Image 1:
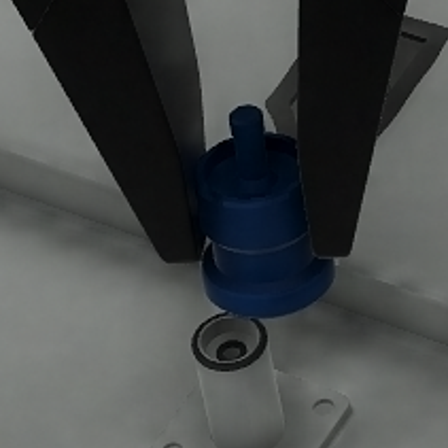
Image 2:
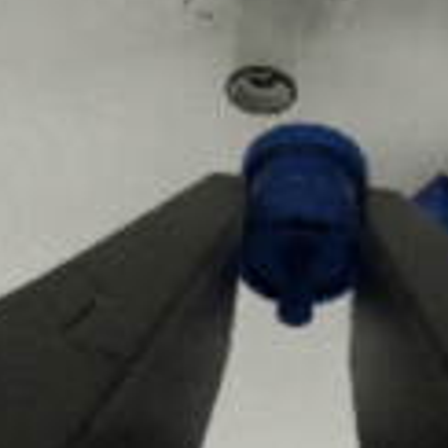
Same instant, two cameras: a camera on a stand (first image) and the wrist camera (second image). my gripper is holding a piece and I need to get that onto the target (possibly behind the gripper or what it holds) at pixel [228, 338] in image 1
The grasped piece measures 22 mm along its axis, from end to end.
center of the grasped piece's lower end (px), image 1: (269, 280)
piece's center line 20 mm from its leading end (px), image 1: (246, 131)
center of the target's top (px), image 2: (260, 93)
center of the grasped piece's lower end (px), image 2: (305, 169)
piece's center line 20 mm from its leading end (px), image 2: (294, 300)
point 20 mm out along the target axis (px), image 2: (244, 233)
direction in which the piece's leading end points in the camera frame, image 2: [0.08, -0.61, 0.79]
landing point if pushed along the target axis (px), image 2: (310, 101)
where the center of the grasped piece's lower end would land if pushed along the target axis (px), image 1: (282, 340)
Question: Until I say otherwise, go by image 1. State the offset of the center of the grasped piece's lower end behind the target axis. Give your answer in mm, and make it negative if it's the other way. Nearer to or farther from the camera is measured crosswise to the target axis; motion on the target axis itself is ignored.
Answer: -1.9
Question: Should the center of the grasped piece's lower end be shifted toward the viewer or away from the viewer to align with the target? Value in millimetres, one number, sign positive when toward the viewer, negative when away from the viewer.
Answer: -1.9
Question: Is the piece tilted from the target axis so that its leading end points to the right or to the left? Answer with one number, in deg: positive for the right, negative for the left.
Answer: -2
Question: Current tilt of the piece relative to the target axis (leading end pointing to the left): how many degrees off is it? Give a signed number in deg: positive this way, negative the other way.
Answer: 2
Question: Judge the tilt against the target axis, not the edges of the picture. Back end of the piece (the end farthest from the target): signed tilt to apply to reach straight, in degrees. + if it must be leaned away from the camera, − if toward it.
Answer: -11°
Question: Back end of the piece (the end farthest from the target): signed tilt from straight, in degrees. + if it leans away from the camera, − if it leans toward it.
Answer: 11°
